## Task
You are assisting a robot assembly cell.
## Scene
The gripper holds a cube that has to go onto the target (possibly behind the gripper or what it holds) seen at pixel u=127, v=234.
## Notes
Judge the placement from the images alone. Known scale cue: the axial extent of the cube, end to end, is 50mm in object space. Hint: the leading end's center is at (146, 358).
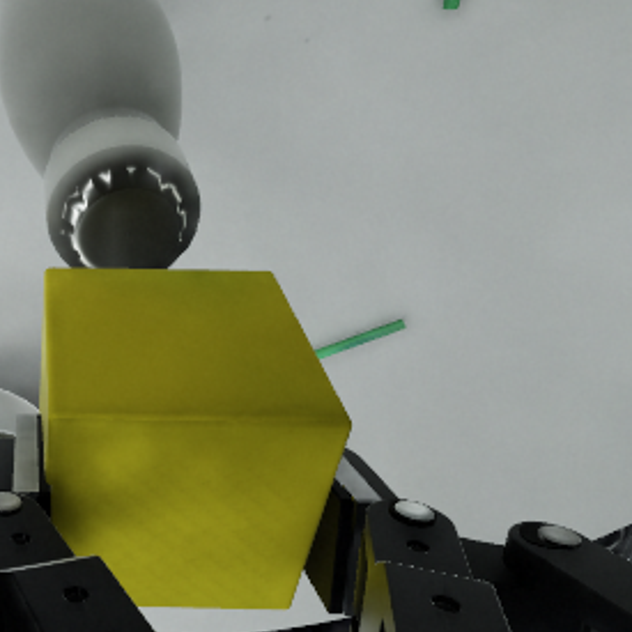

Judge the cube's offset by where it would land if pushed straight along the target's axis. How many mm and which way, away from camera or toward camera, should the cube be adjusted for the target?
6.3 mm toward the camera.
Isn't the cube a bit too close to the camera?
No
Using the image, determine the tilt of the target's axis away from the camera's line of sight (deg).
34°
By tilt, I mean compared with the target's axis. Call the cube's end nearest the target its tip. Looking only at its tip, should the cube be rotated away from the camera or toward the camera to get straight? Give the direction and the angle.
Toward the camera, 7°
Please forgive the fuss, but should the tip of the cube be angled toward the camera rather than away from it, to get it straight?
Yes
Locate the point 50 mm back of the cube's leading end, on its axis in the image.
(182, 523)
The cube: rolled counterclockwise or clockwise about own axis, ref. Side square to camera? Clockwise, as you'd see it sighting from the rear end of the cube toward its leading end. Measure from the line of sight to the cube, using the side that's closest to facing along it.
Clockwise
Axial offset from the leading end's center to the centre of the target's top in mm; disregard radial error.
42.2 mm
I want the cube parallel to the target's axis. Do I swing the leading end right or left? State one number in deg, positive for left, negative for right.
1
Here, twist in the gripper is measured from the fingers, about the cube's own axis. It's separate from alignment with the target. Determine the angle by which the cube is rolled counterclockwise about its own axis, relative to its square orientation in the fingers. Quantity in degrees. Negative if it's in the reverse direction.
-1
